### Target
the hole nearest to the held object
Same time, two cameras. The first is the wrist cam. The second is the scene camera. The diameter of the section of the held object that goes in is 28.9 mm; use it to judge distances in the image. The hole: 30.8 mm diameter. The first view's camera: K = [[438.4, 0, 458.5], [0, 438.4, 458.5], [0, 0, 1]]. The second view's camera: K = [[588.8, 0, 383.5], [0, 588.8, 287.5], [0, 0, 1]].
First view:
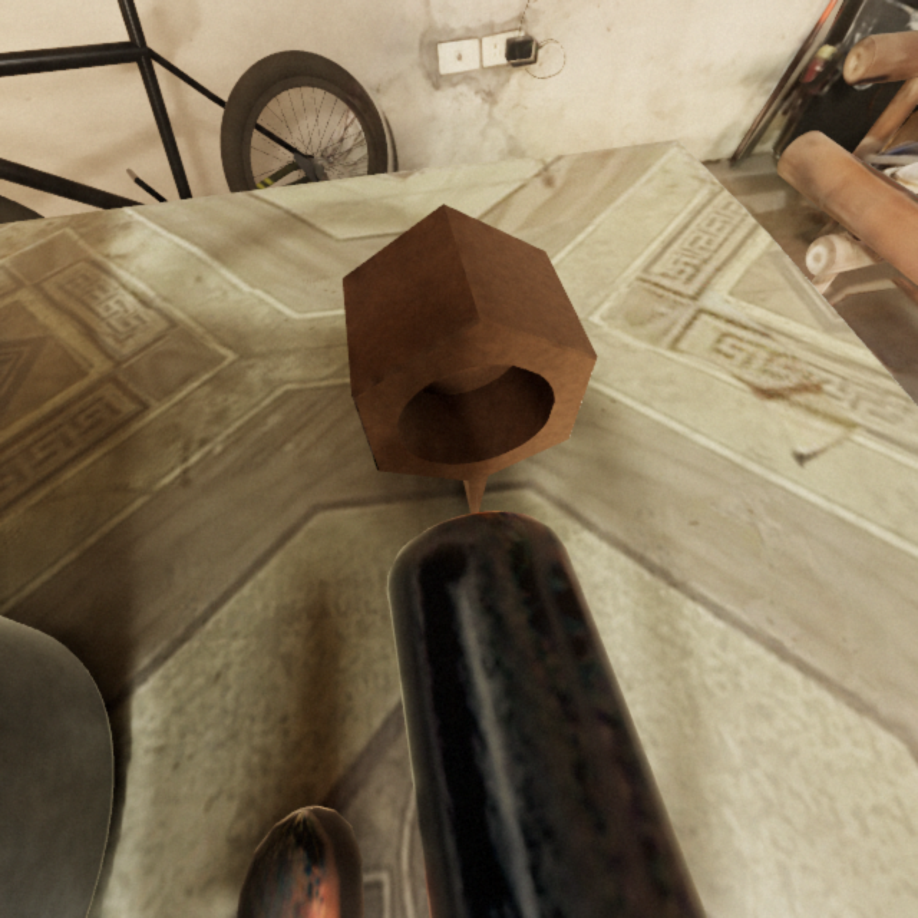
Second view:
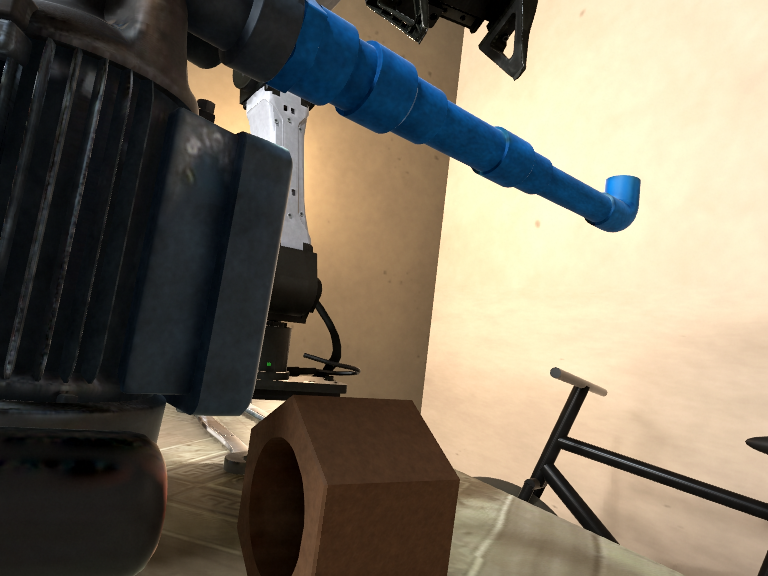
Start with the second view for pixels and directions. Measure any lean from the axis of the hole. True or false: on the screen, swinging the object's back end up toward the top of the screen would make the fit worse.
True
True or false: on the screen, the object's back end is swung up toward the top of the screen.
True
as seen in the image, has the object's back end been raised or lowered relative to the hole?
it's been raised.
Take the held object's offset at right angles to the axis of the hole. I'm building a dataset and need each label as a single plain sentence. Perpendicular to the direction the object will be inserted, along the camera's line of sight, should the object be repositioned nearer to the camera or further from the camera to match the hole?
It should be repositioned nearer to the camera.
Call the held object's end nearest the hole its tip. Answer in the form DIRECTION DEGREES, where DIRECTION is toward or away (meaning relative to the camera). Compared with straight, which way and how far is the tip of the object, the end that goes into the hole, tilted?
away 1.7
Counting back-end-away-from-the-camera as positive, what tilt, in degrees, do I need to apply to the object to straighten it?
1.7 degrees
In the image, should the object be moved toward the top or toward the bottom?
Bottom
